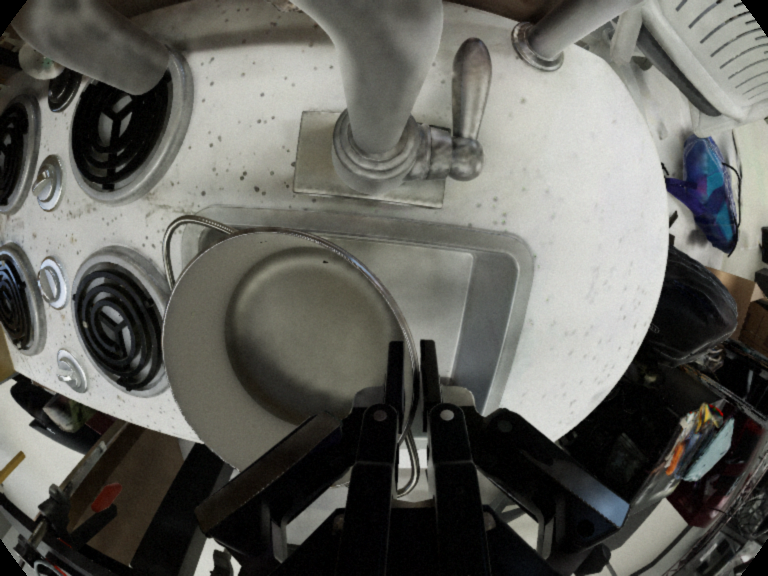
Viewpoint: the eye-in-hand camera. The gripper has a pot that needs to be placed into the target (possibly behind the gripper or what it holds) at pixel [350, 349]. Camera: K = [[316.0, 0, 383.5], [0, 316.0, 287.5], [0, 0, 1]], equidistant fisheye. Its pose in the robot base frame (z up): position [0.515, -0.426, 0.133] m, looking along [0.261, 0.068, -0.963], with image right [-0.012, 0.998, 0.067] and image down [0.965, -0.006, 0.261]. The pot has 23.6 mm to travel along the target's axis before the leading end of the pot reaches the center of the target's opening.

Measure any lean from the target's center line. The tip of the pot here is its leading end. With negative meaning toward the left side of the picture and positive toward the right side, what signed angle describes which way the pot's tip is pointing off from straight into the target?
+11°
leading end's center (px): (310, 341)
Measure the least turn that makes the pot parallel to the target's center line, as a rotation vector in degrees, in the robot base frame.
[-9, 9, 0]
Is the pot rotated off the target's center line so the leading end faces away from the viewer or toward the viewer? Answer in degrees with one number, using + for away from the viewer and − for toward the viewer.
7
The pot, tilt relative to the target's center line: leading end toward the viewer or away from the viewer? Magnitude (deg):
away, 7°
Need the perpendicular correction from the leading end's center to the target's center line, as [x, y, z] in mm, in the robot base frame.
[16.9, 23.9, 0.0]
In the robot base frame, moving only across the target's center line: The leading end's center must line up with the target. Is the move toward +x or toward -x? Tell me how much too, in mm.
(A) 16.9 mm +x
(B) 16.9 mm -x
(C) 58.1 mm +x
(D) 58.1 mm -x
A
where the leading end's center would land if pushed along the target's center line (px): (315, 327)
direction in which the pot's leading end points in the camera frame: [0.08, -0.10, 0.99]
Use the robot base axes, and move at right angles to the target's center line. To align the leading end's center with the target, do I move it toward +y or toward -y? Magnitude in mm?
+y, 23.9 mm
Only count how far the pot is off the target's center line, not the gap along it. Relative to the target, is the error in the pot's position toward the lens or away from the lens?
Toward the lens
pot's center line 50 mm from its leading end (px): (278, 369)
